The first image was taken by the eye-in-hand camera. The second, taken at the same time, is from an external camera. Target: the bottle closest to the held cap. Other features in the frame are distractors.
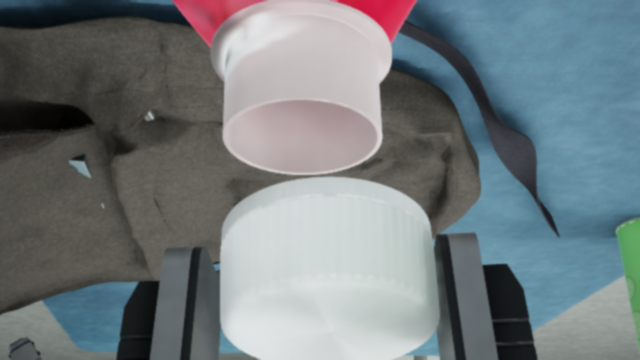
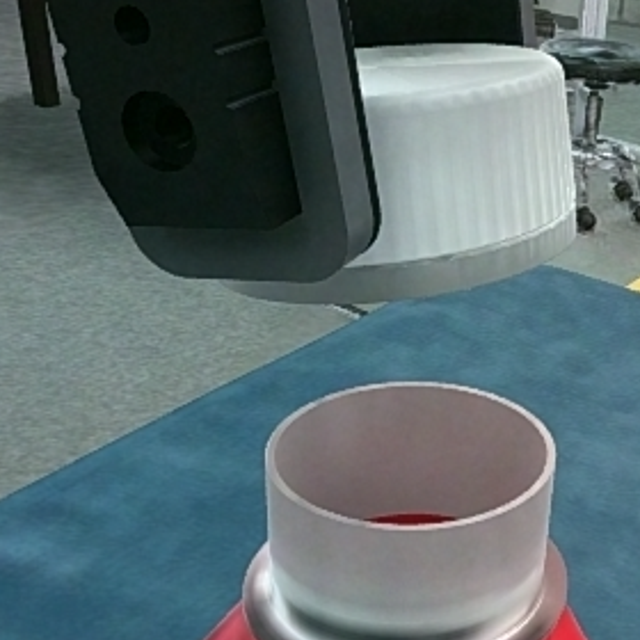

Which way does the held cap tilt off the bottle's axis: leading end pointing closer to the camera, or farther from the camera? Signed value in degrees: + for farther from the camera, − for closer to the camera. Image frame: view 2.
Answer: -5.2
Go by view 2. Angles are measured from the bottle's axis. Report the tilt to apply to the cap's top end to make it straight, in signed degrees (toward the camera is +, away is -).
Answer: +5.2°
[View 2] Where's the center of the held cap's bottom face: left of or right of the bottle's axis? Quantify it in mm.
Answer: Left, 2 mm
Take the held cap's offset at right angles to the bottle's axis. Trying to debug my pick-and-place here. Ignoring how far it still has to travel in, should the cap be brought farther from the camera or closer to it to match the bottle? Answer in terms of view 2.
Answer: Closer
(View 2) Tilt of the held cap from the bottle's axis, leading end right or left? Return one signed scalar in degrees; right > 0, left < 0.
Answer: 8.8
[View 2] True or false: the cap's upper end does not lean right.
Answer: true
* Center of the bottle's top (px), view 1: (302, 140)
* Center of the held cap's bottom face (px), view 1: (326, 236)
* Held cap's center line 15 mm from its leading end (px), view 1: (328, 307)
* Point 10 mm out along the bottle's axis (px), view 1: (303, 183)
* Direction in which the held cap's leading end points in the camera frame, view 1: [-0.02, -0.82, 0.58]
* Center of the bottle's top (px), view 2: (414, 446)
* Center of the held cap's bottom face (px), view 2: (399, 244)
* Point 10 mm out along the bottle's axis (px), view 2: (415, 374)
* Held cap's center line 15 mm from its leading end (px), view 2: (379, 112)
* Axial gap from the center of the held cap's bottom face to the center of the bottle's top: 24 mm
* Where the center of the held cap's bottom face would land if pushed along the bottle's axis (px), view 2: (399, 420)
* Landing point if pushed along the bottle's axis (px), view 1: (324, 130)
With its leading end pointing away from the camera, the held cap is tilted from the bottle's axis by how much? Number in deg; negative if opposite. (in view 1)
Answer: 10.2
